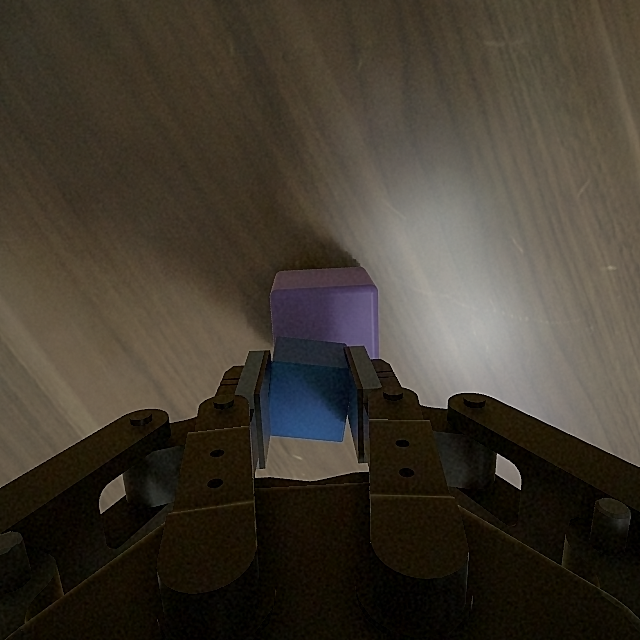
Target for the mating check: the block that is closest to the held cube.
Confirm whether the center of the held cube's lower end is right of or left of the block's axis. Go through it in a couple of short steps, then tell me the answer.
Leading end at (307, 372), block at (326, 340)
Gap along the axis ≈ 17.2 mm
Pushed straight on, it lands at (307, 354)
Its miss has a component of 20.2 px left
Scale that way ≈ 2.57 px/mm
Offset = 20.2 / 2.57 = 7.9 mm
=> Left

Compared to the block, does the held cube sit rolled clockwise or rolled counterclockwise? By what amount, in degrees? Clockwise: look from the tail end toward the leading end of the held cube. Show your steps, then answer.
Across its leading end, its midline runs from (272, 368) to (341, 375)
Matched to the block, that would run from (272, 374) to (342, 370)
So it's rolled about 10° clockwise
=> 10° clockwise

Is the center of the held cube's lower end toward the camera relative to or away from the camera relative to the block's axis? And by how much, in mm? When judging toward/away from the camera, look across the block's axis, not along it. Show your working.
Leading end at (307, 372), block at (326, 340)
Gap along the axis ≈ 17.2 mm
Pushed straight on, it lands at (307, 354)
Its miss has a component of 12.8 px away from the camera
Scale that way ≈ 2.42 px/mm
Offset = 12.8 / 2.42 = 5.3 mm
=> 5.3 mm away
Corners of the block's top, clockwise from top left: (270, 292), (377, 287), (378, 385), (278, 391)
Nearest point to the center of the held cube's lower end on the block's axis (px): (328, 356)
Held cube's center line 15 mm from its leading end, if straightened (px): (307, 390)
